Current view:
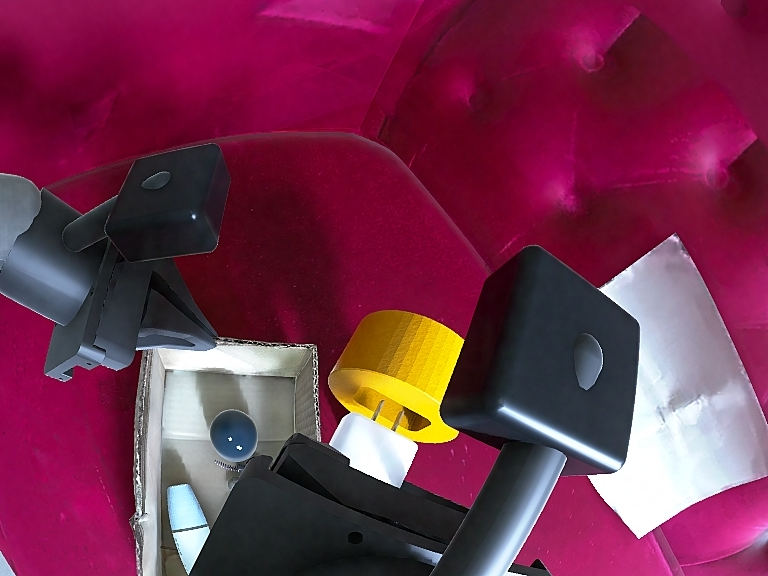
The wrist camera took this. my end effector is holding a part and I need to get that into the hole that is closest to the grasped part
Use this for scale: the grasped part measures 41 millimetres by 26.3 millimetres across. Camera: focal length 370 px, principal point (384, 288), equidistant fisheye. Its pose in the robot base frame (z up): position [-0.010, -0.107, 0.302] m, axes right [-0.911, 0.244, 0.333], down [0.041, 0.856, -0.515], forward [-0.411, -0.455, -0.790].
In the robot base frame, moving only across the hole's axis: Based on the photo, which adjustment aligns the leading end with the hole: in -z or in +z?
-z
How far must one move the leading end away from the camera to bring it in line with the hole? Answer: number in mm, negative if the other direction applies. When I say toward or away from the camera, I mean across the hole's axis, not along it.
14.6
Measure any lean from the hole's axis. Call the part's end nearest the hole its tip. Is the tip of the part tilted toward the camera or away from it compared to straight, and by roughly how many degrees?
Toward the camera, 5°
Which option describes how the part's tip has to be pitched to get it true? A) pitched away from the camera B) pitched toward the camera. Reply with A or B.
A
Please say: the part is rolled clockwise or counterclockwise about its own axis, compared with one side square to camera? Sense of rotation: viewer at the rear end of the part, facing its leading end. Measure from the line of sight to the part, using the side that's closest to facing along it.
clockwise
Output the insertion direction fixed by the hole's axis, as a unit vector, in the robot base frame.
[-0.64, -0.77, 0.00]
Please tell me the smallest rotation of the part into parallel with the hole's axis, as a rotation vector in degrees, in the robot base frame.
[4, -3, -1]
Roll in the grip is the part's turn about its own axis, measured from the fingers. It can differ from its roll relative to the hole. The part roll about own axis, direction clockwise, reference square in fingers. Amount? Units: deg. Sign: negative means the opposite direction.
-2
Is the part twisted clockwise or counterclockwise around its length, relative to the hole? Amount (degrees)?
clockwise, 1°
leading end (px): (392, 406)
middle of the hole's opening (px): (390, 410)
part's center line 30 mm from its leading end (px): (369, 454)
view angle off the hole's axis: 69°
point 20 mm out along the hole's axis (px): (377, 440)
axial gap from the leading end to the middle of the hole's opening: 2.8 mm
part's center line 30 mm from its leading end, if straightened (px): (369, 453)
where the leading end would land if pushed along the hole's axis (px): (394, 401)
